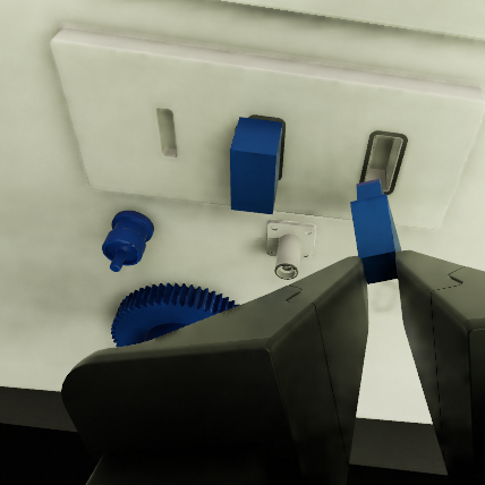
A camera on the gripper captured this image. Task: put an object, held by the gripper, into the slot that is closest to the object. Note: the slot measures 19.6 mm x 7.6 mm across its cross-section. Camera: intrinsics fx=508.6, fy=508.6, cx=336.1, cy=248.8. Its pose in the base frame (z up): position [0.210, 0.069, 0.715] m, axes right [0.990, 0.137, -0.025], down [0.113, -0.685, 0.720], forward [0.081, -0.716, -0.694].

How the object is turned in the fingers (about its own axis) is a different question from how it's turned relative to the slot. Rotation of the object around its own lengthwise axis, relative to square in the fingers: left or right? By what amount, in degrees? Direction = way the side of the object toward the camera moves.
Left, 7 deg
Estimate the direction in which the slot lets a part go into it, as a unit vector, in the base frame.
[0.00, 0.00, -1.00]
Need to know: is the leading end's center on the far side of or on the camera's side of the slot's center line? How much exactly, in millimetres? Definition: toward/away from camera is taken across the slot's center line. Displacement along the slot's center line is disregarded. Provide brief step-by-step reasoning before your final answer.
Leading end at x=375, y=206, slot at x=382, y=164
Gap along the axis ≈ 14.3 mm
Pushed straight in, it lands at x=373, y=175
Its miss has a component of 10.4 px away from the camera
Scale that way ≈ 2.63 px/mm
Offset = 10.4 / 2.63 = 4.0 mm
Final answer: Far side, 4.0 mm
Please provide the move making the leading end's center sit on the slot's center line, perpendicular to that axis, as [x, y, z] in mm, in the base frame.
[1.7, 4.5, 0.0]
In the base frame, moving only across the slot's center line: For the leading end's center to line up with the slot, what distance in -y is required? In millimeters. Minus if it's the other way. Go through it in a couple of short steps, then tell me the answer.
Move right ≈ 2.7 mm, along [0.97, 0.23, 0.00]
Move away from the camera ≈ -4.0 mm, along [0.23, -0.97, 0.00]
y: 2.7 × 0.23 + -4.0 × -0.97 = 4.5 mm
Final answer: -4.5
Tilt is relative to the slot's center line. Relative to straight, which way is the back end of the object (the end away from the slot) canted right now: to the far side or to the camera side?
Camera side
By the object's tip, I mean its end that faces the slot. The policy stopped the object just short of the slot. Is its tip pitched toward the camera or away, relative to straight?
Its tip is pitched away from the camera.
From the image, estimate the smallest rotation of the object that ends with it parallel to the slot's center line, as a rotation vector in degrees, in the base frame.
[4, -1, 0]
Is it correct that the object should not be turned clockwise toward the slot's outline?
No
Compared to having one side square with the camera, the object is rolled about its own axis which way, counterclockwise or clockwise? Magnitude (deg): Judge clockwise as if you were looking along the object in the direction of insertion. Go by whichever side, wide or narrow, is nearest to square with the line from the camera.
Counterclockwise, 9 deg
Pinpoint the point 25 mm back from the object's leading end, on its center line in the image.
x=380, y=266
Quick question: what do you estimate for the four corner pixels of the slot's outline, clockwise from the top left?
x=376, y=135, x=401, y=139, x=387, y=191, x=364, y=188
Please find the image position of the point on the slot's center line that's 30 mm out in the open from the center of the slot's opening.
x=386, y=233
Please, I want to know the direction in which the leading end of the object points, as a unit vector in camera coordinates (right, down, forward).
[0.00, -0.67, 0.74]
